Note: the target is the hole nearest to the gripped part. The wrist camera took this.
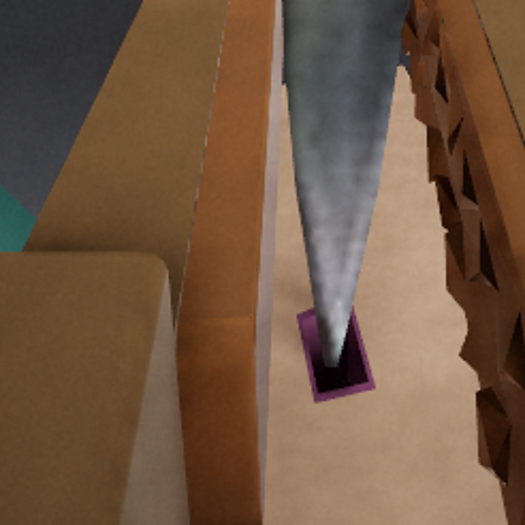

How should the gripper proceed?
Tilt the gripped part's back end 10° further from the camera, pivoting on its leading end. Turn it 13° anticlockwise, as seen from its back end. Then guide it straight in.
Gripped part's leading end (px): [330, 335]
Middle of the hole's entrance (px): [334, 348]
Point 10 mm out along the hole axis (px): [334, 297]
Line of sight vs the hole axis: 31°
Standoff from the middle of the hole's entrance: 2 mm
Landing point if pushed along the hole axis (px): [330, 344]
